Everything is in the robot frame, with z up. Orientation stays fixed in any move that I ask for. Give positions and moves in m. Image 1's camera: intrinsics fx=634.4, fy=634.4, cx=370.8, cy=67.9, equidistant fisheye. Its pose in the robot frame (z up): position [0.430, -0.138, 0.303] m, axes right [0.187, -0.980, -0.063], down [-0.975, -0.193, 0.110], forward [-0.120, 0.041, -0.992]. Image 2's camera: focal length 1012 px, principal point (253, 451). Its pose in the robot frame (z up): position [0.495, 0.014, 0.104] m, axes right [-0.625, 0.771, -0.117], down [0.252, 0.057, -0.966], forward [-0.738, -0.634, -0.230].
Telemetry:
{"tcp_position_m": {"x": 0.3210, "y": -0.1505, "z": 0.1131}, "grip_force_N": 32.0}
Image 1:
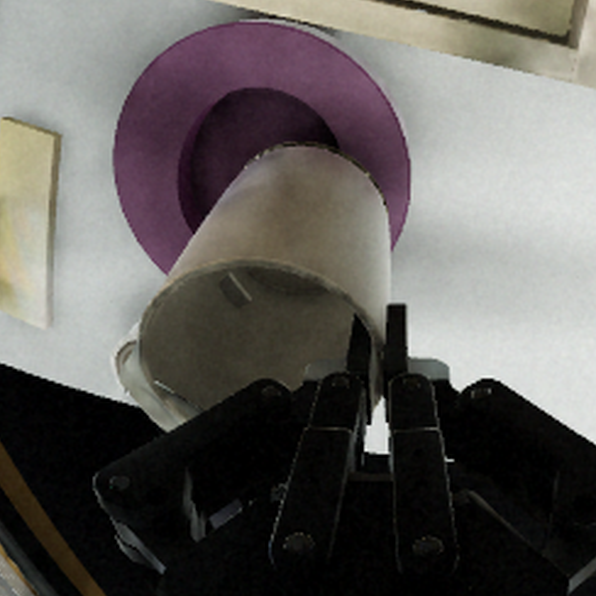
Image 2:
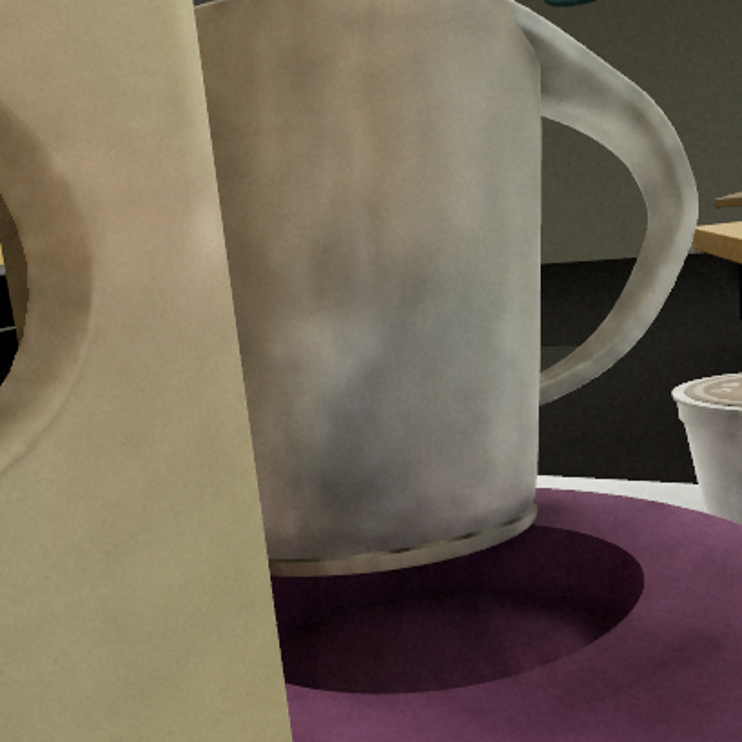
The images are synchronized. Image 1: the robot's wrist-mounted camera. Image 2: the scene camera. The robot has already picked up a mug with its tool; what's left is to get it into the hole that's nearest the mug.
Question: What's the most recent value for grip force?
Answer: 32.0 N
